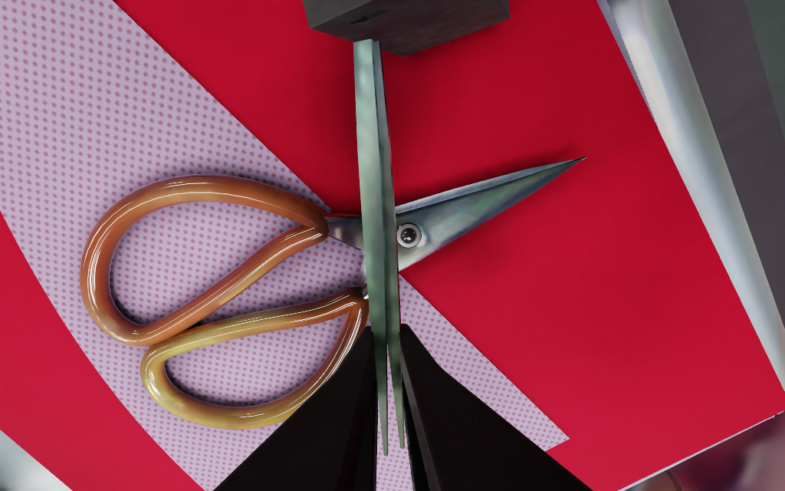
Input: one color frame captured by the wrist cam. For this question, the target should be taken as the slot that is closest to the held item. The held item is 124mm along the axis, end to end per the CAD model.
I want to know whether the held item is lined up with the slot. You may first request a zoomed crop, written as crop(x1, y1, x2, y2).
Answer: crop(280, 0, 480, 200)
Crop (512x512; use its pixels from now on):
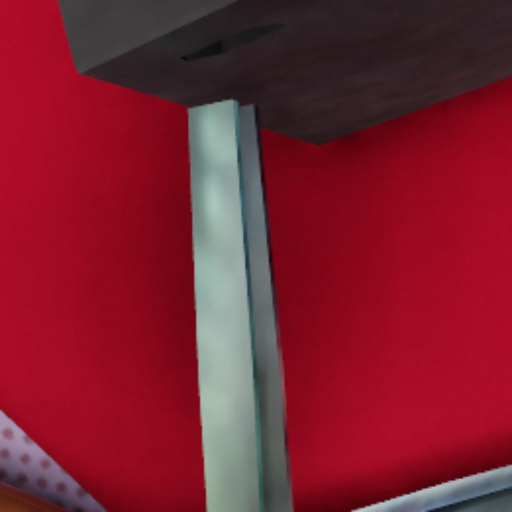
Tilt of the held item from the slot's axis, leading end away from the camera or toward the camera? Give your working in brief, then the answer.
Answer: If it were straight, the held item would be seen about 75° from end-on
It's seen about 73° from end-on
Its tail end leans 75 - 73 = 2° toward the camera, so its leading end points away from the camera
Final answer: away
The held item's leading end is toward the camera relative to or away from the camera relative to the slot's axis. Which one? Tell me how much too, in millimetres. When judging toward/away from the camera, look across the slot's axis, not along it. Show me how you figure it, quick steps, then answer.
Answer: Leading end at (222, 104), slot at (232, 42)
Gap along the axis ≈ 5.0 mm
Pushed straight in, it lands at (209, 46)
Its miss has a component of 1.5 px toward the camera
Scale that way ≈ 3.77 px/mm
Offset = 1.5 / 3.77 = 0.4 mm
Final answer: 0.4 mm toward
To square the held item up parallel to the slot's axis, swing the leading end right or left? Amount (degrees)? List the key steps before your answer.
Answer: Leading end at (222, 104)
30 mm back along its center line: (243, 423)
If it were straight, that would be at (290, 416)
The difference has a component of 46.7 px left
At about 9.52 px/mm, that's 46.7 / 9.52 = 4.9 mm
Its tail end leans asin(4.9 / 30) = 9° that way, so its leading end points right
Final answer: 9 degrees left
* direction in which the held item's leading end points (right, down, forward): [-0.06, -0.97, -0.24]
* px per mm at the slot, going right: 10.5
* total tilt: 10 degrees
